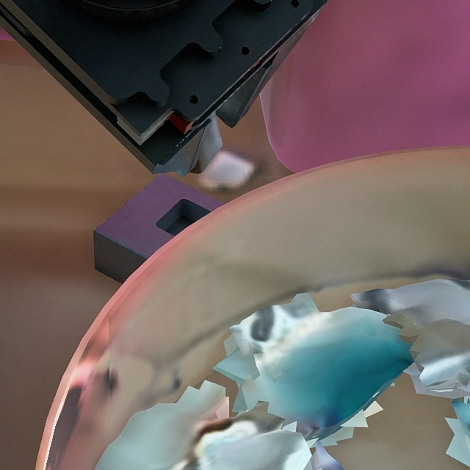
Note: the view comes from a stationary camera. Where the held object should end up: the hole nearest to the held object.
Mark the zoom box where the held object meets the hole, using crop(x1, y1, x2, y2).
crop(110, 120, 300, 310)
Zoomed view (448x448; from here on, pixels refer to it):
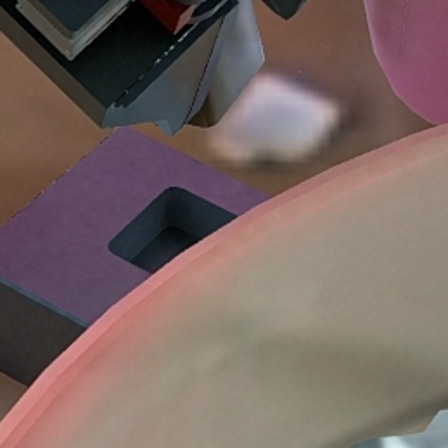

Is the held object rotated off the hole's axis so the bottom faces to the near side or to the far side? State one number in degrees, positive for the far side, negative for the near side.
-4

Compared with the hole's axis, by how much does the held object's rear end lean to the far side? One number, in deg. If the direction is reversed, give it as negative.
4

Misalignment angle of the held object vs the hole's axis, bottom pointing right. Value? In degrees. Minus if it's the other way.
13

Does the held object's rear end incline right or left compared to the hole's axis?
Left

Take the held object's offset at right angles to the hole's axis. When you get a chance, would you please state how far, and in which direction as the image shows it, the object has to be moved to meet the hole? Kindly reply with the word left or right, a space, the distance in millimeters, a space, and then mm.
right 2.9 mm

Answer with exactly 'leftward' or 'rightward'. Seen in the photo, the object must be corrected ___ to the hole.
rightward

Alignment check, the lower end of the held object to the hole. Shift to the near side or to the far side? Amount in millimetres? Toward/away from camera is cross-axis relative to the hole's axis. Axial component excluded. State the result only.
Near side, 0.6 mm

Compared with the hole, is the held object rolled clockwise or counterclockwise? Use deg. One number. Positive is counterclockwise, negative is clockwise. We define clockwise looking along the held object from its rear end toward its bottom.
3

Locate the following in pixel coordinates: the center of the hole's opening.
(193, 244)

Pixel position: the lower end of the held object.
(183, 81)

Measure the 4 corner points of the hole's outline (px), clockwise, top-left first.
(99, 247), (172, 183), (286, 240), (216, 307)

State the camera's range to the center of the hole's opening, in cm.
41.6 cm

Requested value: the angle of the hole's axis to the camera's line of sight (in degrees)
48°

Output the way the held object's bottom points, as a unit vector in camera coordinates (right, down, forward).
[0.16, 0.77, 0.62]

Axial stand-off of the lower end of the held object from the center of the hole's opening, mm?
33.4 mm

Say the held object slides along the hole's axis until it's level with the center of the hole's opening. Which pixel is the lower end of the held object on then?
(176, 240)
